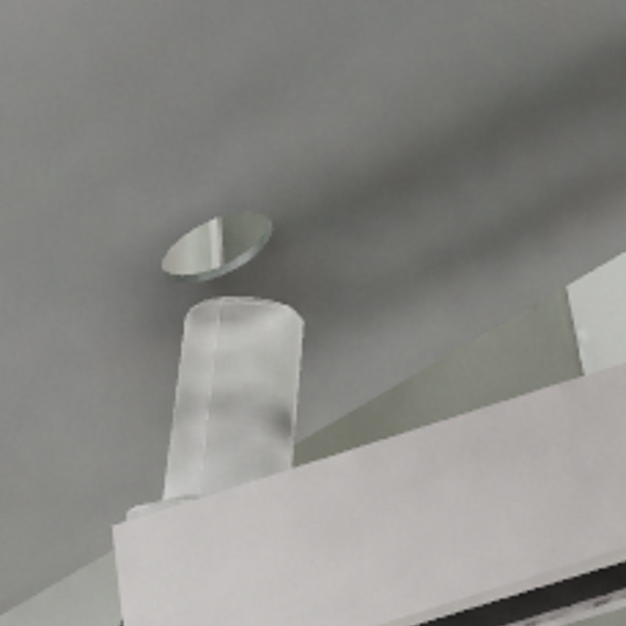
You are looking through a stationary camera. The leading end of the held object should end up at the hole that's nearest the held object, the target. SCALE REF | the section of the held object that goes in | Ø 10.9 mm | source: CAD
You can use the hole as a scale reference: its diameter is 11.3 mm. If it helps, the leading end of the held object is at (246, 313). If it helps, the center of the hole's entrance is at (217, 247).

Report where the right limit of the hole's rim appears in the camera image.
(271, 222)

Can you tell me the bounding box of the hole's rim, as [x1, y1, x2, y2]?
[161, 211, 271, 281]

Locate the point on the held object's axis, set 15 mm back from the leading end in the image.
(229, 471)

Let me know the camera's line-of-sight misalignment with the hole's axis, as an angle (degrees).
62°

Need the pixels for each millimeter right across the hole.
10.5

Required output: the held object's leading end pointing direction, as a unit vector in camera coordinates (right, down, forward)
[-0.01, -0.90, 0.44]

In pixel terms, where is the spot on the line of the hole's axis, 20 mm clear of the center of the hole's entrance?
(301, 419)

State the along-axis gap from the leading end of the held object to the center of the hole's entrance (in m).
0.0080 m

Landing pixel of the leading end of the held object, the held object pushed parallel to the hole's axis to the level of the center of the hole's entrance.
(214, 247)

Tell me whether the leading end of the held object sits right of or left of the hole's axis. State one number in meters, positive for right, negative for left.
-0.0003

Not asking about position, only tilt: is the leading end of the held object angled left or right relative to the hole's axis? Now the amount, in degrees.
Right, 29°

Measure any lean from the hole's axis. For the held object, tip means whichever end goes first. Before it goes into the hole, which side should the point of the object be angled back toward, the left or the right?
It should be angled back toward the left.

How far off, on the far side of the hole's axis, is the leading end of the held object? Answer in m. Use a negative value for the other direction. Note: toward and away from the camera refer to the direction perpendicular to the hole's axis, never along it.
-0.0002
